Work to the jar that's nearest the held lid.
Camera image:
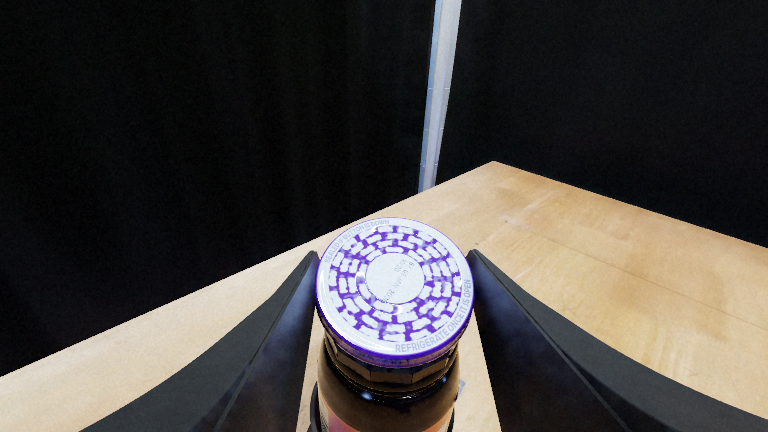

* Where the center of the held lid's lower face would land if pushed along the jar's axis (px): [391, 310]
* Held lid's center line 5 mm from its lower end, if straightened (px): [394, 276]
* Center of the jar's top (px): [393, 311]
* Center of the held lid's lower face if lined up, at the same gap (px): [395, 286]

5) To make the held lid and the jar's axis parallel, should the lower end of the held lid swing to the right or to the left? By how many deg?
Right, 1°

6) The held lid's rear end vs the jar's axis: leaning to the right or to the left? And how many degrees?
Right, 1°

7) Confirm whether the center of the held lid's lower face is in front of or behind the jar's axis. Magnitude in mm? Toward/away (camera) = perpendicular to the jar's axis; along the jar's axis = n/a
Behind, 0.5 mm

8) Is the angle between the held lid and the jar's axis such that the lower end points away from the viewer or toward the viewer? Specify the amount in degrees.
Away, 17°
